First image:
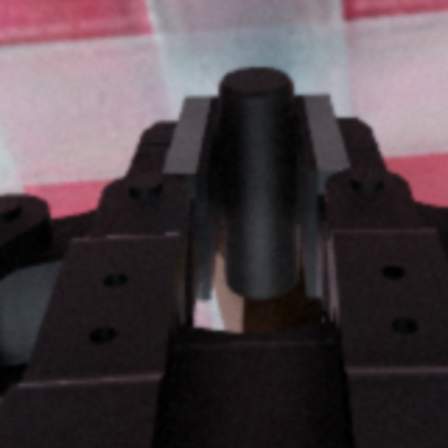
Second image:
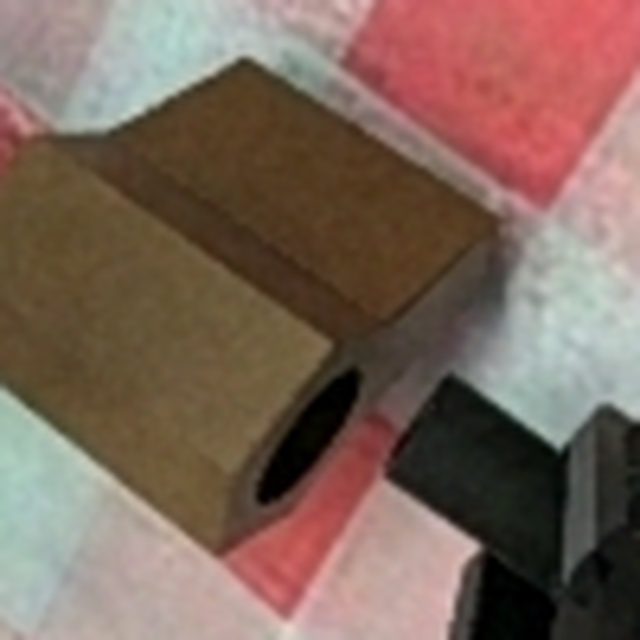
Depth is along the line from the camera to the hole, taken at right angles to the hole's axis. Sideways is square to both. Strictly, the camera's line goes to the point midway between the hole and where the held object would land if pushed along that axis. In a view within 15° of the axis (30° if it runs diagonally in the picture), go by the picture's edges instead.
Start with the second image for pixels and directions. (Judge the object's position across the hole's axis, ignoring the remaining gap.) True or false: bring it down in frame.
True
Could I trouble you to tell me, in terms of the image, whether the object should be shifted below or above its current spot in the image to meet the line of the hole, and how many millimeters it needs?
Below, 9 mm
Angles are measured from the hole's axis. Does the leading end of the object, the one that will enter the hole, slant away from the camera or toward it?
toward
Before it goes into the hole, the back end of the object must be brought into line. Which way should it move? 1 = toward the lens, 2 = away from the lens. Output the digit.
1
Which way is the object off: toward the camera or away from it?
Toward the camera, 5 mm.
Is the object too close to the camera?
Yes.
